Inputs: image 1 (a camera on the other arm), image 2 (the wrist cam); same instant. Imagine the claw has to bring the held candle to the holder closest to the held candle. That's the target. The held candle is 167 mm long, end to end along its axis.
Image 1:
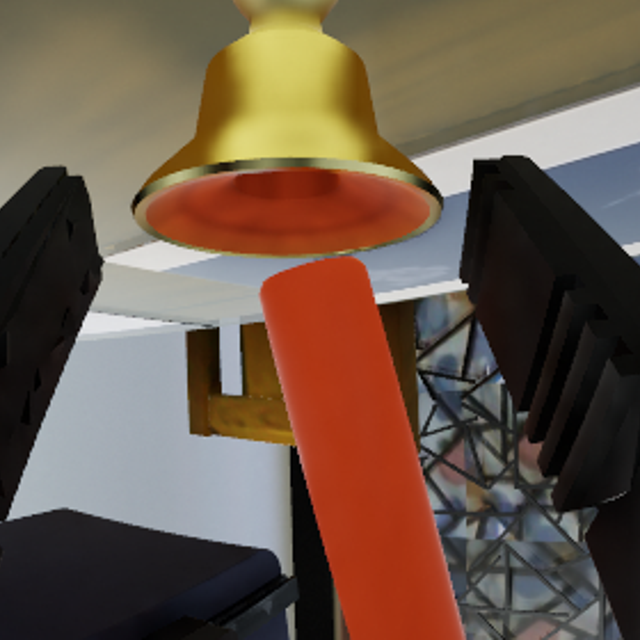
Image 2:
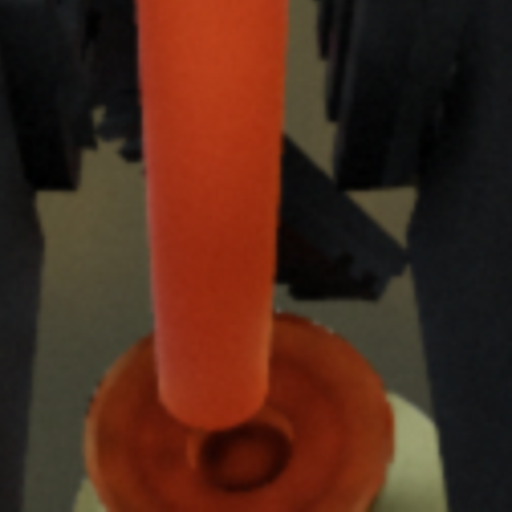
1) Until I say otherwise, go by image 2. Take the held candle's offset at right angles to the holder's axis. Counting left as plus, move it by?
-0.8 mm
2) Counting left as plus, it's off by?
0.8 mm
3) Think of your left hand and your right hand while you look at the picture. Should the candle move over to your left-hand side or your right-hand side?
It should move over to the right-hand side.
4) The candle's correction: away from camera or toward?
Toward the camera.
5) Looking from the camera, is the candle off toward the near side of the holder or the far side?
Far side
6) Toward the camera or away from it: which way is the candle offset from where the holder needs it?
Away
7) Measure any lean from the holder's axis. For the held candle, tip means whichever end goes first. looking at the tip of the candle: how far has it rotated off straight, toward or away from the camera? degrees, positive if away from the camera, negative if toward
-9°
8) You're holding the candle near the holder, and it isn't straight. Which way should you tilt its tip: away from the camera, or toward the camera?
away
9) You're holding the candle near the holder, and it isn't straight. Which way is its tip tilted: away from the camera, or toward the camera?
toward
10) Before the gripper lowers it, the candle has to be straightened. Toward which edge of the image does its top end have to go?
Left
